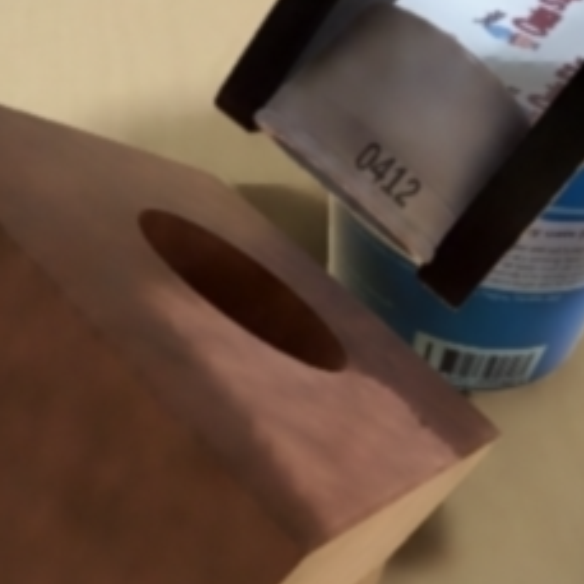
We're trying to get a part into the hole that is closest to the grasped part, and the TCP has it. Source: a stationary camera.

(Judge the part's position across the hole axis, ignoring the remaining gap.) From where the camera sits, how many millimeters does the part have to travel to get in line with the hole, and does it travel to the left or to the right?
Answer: 2.8 mm, to the left

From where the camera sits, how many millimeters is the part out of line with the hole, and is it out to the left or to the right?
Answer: 2.8 mm, to the right

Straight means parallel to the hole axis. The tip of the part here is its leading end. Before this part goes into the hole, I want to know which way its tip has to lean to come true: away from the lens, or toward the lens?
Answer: Away from the lens

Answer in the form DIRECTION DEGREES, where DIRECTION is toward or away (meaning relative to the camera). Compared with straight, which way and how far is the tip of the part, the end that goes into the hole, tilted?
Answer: toward 8.6

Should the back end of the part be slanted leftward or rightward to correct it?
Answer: It should be slanted leftward.

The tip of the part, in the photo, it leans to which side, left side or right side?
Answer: left

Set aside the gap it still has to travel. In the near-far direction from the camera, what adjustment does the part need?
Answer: Move it nearer the camera.

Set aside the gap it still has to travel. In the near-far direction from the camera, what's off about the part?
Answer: It's too far from the camera.
